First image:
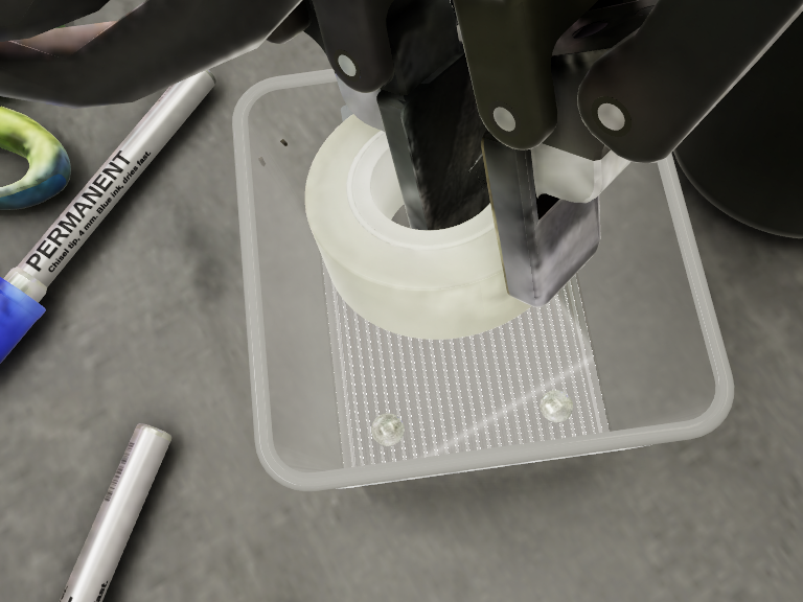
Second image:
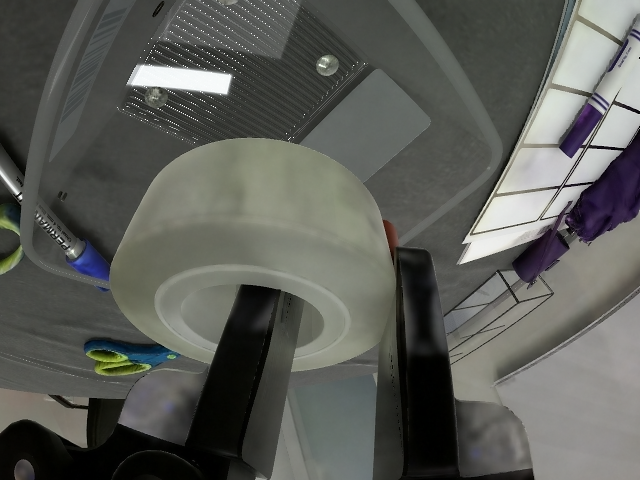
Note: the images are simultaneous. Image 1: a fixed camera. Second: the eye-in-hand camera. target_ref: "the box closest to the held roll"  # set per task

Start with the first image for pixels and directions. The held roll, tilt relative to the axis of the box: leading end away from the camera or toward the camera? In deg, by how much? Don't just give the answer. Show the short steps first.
If it were straight, the held roll would be seen about 24° from end-on
It's seen about 37° from end-on
Its rear end leans 37 - 24 = 13° away from the camera, so its leading end points toward the camera
So: Toward, 13 degrees
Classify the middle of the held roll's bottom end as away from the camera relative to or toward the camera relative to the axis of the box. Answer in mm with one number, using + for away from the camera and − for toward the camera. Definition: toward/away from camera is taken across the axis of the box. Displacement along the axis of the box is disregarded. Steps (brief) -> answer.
The first image: leading end at (450, 236), box at (465, 240)
The second image: leading end at (265, 245), box at (261, 202)
Let g be the gap along the axis, d the offset away from the first image's camera, and s the offset to the right in the first image
s ≈ -3.2 mm
In the first image it looks 0.7 mm out along the axis: 0.41 g + 0.91 d + 0.02 s = 0.7
In the second image it looks 9.0 mm out along the axis: 0.71 g - 0.58 d - 0.41 s = 9.0
Solving: g = 8.4 mm, d = -3.0 mm
So: -3.0
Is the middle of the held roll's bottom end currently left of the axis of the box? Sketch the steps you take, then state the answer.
Leading end at (450, 236), box at (465, 240)
Gap along the axis ≈ 8.5 mm
Pushed straight in, it lands at (450, 251)
Its miss has a component of 14.5 px left
Scale that way ≈ 4.46 px/mm
Offset = 14.5 / 4.46 = 3.3 mm
So: Yes
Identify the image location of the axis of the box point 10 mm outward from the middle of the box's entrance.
(466, 221)
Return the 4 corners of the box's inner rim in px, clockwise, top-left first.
(243, 91), (626, 38), (728, 416), (274, 479)
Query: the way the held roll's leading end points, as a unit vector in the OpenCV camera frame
[0.16, 0.53, 0.83]
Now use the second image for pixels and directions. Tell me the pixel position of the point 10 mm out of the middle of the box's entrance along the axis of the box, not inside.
(268, 237)
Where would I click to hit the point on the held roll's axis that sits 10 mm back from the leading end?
(261, 283)
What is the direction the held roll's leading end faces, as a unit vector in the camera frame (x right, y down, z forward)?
[-0.03, -0.73, 0.68]
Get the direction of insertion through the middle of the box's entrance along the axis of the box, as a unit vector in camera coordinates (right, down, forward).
[-0.25, -0.77, 0.59]
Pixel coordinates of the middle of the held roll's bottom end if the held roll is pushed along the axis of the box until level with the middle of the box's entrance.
(260, 216)
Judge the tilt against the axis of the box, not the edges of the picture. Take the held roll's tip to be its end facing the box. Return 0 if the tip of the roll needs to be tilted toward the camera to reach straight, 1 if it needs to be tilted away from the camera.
0
